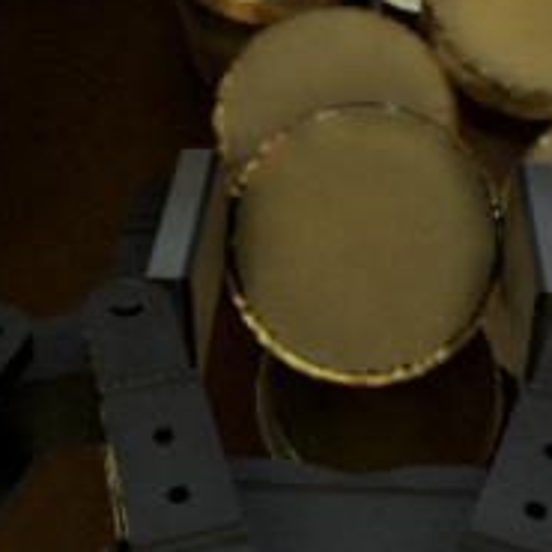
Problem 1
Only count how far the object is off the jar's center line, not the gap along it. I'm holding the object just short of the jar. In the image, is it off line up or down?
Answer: up
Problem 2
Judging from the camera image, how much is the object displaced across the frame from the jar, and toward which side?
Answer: 3.7 mm toward the left
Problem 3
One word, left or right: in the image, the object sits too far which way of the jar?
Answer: left
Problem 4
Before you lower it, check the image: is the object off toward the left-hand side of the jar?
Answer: Yes
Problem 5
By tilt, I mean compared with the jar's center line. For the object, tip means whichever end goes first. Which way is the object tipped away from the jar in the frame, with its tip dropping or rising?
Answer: rising
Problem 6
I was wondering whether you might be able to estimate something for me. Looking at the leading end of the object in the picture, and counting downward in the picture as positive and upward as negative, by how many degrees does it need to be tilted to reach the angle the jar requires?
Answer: +9°
